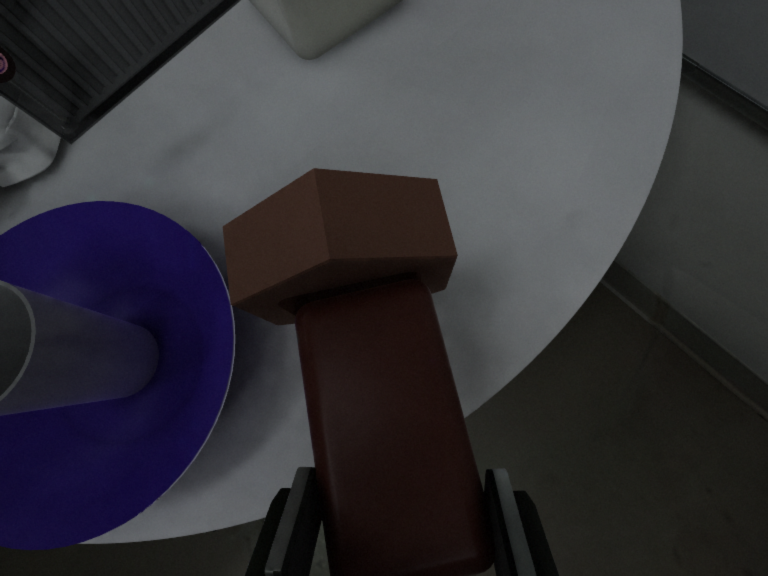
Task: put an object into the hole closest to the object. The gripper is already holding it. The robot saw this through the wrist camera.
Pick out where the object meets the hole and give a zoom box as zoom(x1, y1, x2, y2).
zoom(110, 106, 580, 576)
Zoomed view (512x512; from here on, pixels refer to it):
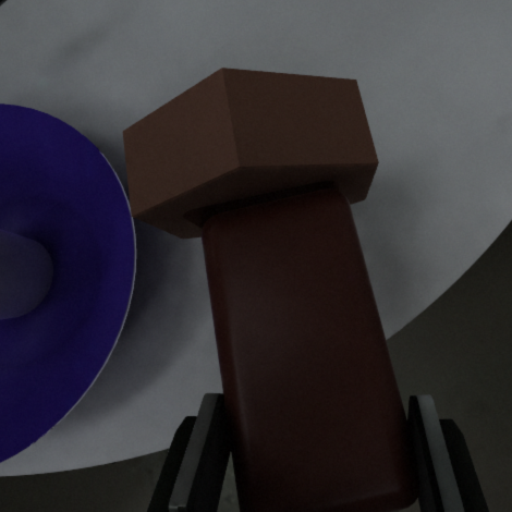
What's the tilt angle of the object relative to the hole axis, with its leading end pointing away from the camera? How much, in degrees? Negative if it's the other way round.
3
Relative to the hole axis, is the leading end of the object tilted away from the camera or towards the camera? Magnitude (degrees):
Away, 3°
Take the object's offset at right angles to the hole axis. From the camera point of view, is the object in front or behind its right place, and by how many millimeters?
In front, 6 mm
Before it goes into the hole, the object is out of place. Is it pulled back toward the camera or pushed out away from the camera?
Pulled back
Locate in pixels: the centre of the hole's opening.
(265, 207)
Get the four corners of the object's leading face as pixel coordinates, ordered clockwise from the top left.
(204, 213), (336, 183), (336, 205), (225, 230)
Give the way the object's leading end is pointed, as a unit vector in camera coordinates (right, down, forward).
[-0.20, -0.93, 0.31]
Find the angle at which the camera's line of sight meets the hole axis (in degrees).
76°
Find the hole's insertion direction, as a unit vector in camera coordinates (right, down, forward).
[-0.20, -0.95, 0.25]
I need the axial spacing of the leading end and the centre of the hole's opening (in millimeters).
3 mm
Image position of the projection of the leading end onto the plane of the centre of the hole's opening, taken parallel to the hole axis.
(274, 202)
